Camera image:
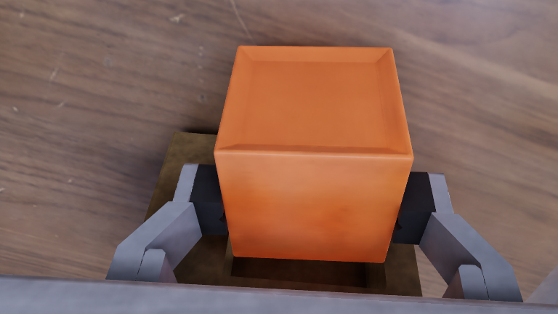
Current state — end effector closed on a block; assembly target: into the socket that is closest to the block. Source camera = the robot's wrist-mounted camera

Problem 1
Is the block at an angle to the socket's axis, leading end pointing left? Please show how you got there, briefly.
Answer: Leading end at (309, 201)
50 mm back along its center line: (313, 103)
If it were straight, that would be at (325, 103)
The difference has a component of 12.7 px left
At about 3.22 px/mm, that's 12.7 / 3.22 = 3.9 mm
Its back end leans asin(3.9 / 50) = 4° that way, so its leading end points right
Final answer: No
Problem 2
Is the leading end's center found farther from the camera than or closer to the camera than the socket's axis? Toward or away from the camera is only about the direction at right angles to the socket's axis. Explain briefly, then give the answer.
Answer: Leading end at (309, 201), socket at (306, 215)
Gap along the axis ≈ 5.3 mm
Pushed straight in, it lands at (307, 209)
Its miss has a component of 6.3 px farther from the camera
Scale that way ≈ 2.02 px/mm
Offset = 6.3 / 2.02 = 3.1 mm
Final answer: Farther
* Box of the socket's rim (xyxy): [221, 157, 387, 289]
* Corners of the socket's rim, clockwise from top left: (241, 157), (373, 168), (387, 289), (221, 275)
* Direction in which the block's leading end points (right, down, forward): [0.03, 0.69, 0.73]
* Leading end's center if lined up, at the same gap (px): (307, 207)
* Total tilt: 5°
